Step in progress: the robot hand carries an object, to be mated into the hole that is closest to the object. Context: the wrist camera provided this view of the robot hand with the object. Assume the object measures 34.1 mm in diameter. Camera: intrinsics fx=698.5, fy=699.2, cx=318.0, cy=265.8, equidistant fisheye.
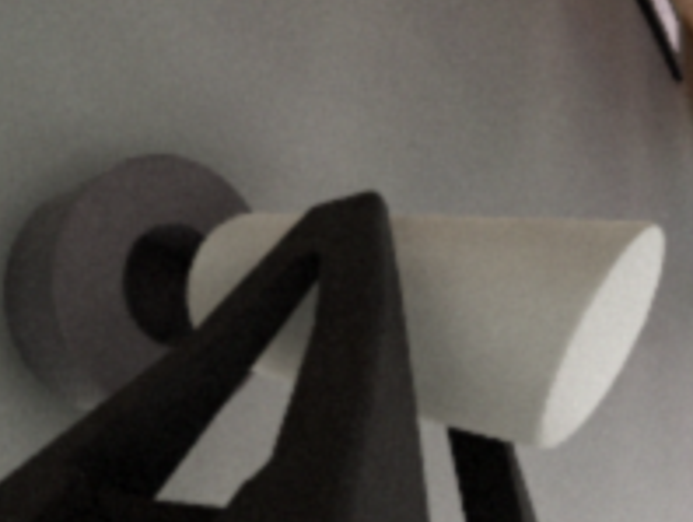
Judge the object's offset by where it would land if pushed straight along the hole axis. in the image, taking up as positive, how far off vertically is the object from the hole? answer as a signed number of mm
-3.9 mm

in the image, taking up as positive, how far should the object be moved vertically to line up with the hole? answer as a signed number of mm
+3.9 mm

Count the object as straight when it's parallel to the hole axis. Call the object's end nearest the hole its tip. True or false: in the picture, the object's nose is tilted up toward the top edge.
True

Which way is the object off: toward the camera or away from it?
Toward the camera, 10.1 mm.

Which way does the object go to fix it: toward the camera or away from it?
Away from the camera, 10.1 mm.

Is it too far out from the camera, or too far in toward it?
Too far in toward the camera, 10.1 mm.

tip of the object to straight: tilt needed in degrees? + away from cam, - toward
-4°

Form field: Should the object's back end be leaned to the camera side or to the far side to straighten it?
The back end should be leaned 4° to the far side.
